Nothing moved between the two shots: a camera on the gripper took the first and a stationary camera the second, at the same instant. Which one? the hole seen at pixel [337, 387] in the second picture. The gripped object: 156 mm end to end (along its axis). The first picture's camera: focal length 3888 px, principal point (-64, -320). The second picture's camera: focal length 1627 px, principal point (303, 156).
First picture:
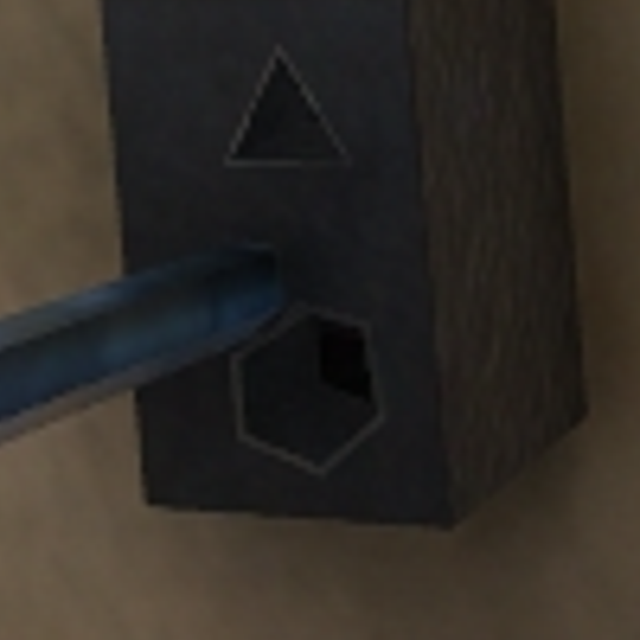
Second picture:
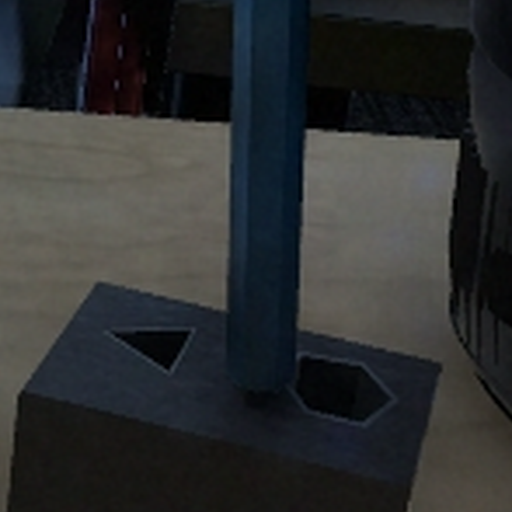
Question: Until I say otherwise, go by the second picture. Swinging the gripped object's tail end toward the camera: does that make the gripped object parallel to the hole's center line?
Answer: yes
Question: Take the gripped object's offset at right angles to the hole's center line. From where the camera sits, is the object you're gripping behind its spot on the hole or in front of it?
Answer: In front
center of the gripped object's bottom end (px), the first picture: (245, 289)
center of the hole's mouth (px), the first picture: (308, 389)
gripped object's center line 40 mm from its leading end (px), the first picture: (56, 360)
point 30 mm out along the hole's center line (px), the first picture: (121, 516)
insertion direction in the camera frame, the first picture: [0.48, -0.12, 0.87]
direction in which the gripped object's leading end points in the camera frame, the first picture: [0.37, 0.04, 0.93]
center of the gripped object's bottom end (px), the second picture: (260, 380)
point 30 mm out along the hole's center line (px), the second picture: (388, 118)
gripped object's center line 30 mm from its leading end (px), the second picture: (269, 86)
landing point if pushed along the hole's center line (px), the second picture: (258, 389)
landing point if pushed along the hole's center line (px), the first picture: (250, 285)
